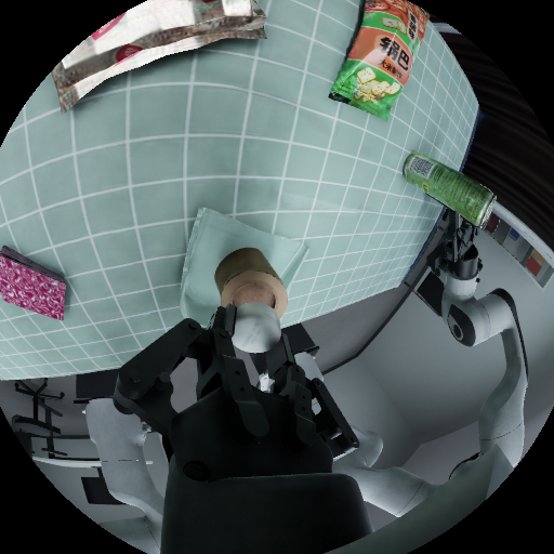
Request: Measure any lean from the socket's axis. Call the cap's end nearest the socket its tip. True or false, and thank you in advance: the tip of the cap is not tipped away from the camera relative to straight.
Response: True
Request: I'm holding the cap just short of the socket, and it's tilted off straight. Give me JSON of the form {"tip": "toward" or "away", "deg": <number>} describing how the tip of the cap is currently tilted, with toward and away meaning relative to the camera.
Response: {"tip": "toward", "deg": 6}
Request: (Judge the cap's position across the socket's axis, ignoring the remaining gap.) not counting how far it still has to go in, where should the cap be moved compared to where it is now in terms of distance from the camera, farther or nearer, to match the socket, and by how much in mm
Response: farther, 3.0 mm
